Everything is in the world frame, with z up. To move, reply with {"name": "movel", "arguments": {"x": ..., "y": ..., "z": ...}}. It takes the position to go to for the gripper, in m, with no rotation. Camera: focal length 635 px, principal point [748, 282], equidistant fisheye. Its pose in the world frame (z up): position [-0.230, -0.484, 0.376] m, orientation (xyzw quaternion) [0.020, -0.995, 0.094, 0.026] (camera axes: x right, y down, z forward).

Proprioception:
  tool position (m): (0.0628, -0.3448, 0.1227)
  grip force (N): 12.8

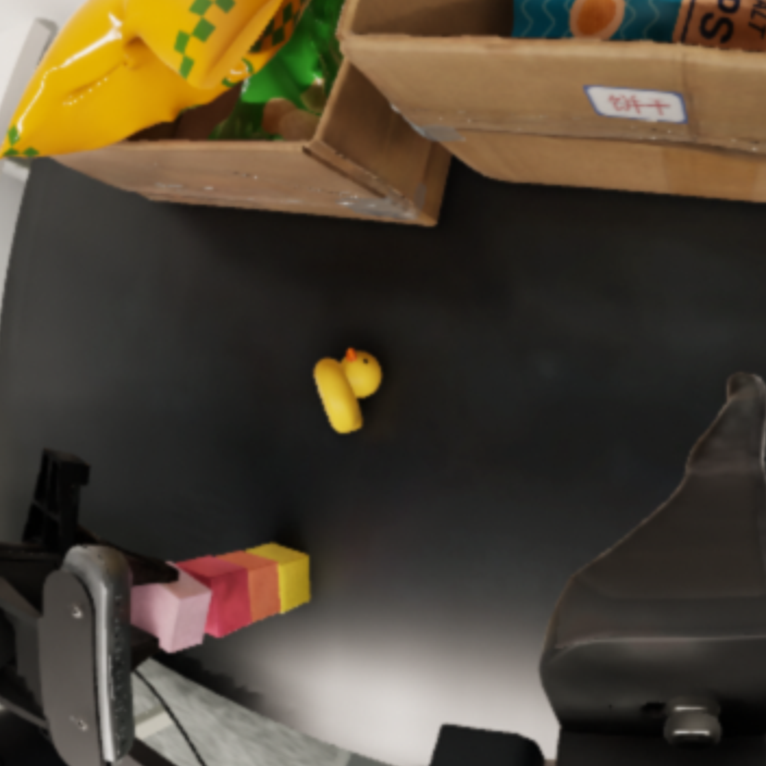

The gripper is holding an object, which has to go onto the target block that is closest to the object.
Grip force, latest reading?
12.8 N
